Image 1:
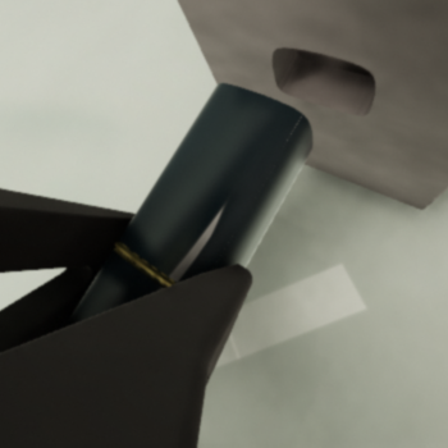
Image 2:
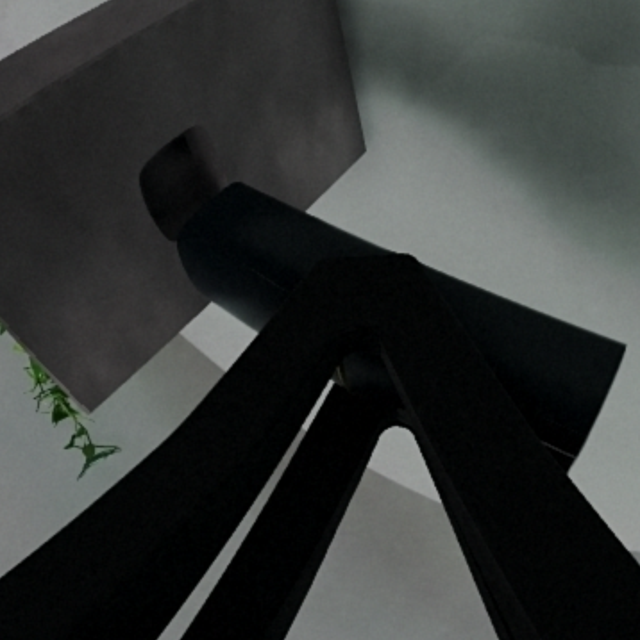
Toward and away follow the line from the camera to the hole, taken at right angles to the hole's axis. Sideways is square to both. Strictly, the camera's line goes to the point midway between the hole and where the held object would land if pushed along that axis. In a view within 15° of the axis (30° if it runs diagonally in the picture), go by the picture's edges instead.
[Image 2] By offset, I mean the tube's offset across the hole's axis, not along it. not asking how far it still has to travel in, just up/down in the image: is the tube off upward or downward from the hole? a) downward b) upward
a
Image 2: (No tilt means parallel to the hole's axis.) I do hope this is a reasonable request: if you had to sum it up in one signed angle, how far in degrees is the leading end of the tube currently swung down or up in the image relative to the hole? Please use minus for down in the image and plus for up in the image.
+2°
